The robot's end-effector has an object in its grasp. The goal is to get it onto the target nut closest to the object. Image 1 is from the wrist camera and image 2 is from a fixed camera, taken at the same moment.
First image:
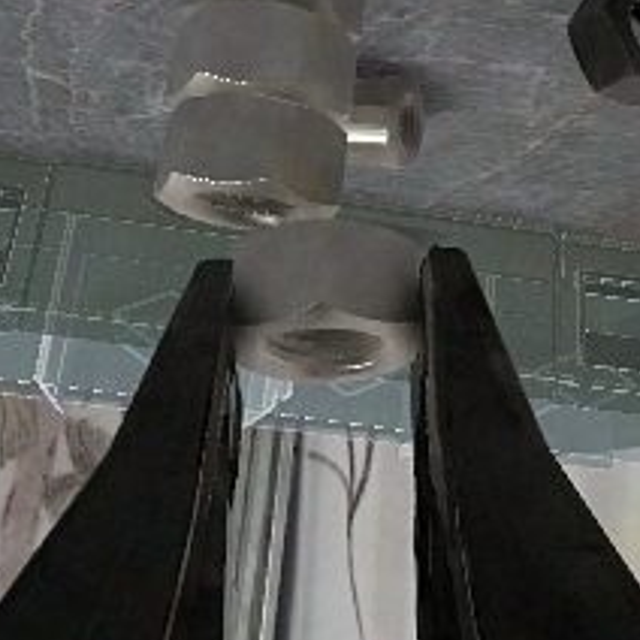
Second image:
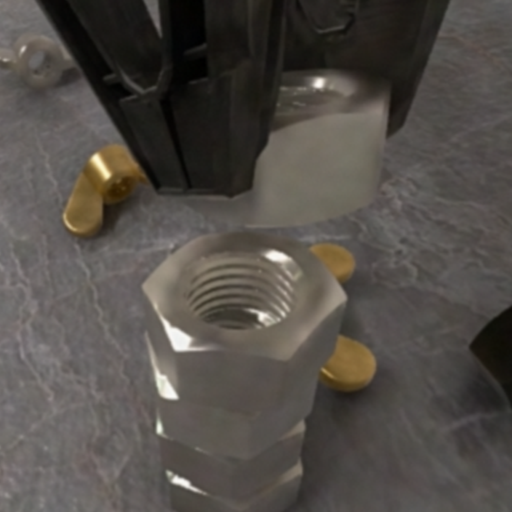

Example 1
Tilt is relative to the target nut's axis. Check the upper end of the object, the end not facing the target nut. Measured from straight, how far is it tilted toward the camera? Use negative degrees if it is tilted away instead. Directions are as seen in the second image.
-13°
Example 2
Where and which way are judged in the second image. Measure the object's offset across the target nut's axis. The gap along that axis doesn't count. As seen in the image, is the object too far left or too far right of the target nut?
Too far right
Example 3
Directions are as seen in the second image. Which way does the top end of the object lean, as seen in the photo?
Left
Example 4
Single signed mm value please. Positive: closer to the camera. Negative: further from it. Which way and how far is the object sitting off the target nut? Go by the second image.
-11.8
